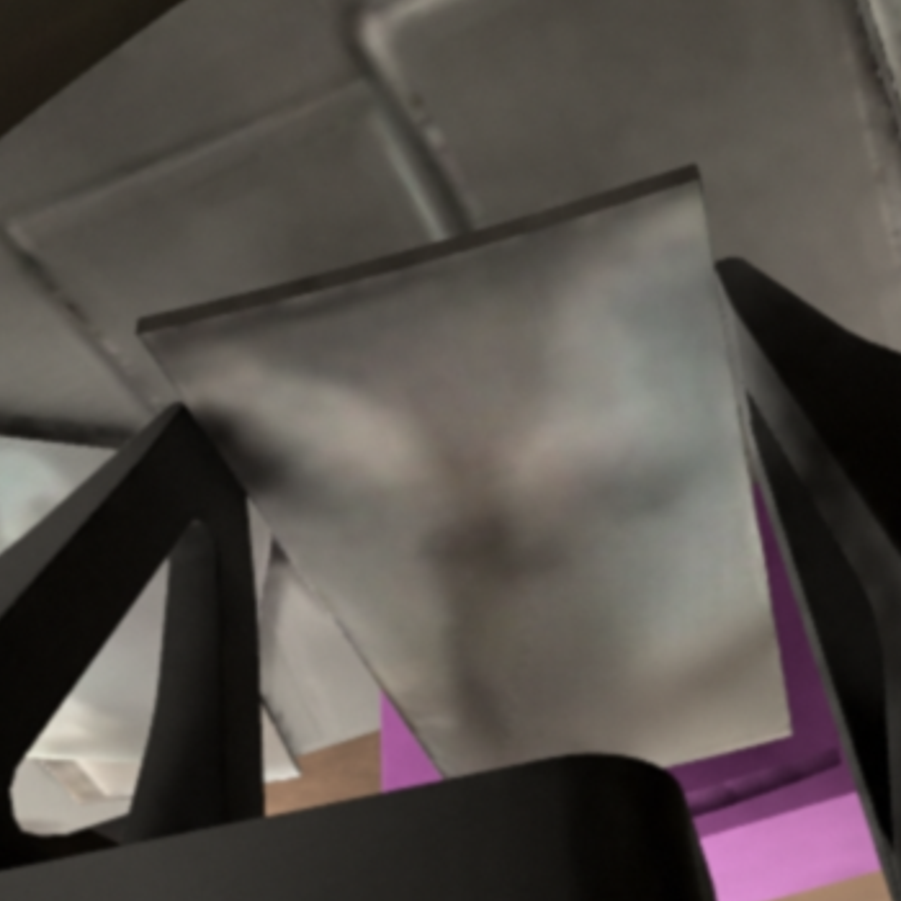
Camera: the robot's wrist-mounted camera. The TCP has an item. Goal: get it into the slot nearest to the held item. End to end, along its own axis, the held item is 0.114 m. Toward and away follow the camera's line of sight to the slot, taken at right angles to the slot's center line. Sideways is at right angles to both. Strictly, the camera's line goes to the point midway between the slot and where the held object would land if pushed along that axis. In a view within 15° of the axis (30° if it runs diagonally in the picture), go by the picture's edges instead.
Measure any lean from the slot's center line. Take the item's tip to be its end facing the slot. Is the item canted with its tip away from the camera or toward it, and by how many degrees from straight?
Tip away from the camera, 6°
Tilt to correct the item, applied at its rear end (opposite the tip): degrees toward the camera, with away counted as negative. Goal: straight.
-6°
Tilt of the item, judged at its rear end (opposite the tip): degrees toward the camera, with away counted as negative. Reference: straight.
6°
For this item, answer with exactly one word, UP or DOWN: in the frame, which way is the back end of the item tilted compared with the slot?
UP
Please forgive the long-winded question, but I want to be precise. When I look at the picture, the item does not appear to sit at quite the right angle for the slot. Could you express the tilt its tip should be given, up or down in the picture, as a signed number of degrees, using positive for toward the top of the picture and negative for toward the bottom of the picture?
+11°
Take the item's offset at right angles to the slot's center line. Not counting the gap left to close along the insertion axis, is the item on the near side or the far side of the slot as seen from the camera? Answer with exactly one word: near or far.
far
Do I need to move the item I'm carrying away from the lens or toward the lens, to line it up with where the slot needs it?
I need to move it toward the lens.
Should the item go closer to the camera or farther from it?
Closer
